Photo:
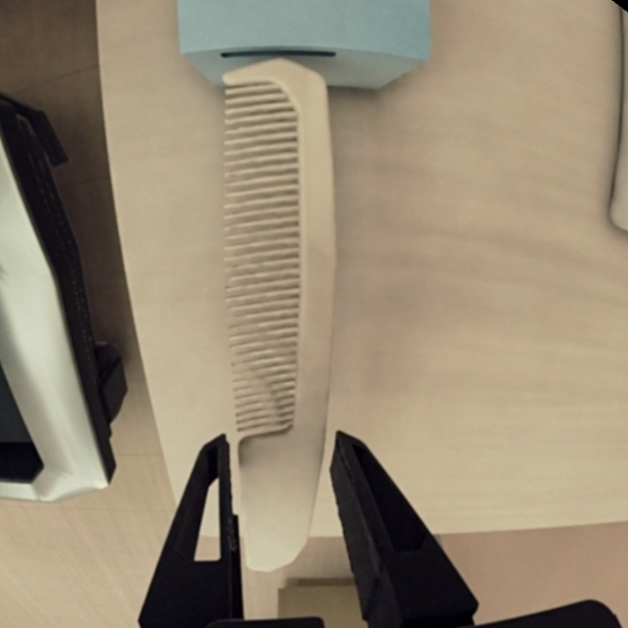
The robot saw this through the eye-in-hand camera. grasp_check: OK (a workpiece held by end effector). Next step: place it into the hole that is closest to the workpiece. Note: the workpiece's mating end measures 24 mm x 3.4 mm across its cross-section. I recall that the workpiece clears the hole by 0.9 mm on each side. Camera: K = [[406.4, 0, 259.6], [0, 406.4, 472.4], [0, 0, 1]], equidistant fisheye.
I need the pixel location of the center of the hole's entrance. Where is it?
(278, 52)

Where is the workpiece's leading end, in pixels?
(278, 58)

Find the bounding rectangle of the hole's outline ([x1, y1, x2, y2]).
[219, 52, 337, 57]

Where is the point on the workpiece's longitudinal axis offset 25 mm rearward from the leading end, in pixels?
(278, 155)

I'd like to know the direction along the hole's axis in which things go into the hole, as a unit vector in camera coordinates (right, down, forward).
[-0.03, -0.72, -0.70]

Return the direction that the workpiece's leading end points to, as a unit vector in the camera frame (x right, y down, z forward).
[0.00, -0.78, -0.63]

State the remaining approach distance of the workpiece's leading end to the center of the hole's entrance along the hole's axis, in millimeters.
2.4 mm

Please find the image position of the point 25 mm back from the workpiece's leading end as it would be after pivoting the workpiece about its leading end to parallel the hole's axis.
(281, 156)

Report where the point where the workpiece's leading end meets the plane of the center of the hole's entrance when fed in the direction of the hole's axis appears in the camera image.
(278, 50)

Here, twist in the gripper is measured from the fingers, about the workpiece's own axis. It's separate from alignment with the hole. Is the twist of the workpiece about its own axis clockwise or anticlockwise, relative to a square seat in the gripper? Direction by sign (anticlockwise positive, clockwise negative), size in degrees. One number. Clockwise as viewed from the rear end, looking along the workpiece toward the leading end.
-1

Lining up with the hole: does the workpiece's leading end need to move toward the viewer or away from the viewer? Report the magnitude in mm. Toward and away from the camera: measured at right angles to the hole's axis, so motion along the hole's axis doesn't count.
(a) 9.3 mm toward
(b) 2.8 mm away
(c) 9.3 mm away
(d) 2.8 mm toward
b

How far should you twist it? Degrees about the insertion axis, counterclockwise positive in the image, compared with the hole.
+6

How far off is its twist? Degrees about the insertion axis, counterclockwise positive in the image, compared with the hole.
-6

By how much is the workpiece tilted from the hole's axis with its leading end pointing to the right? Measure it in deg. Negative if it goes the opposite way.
1

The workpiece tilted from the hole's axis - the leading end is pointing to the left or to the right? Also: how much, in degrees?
1 deg right

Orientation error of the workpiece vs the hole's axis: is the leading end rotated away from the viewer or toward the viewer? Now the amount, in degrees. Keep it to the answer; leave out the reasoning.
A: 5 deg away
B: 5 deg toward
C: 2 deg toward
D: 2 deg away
A

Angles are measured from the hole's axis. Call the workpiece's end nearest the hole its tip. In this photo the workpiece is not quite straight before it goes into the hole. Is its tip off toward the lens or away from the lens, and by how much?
Away from the lens, 5°
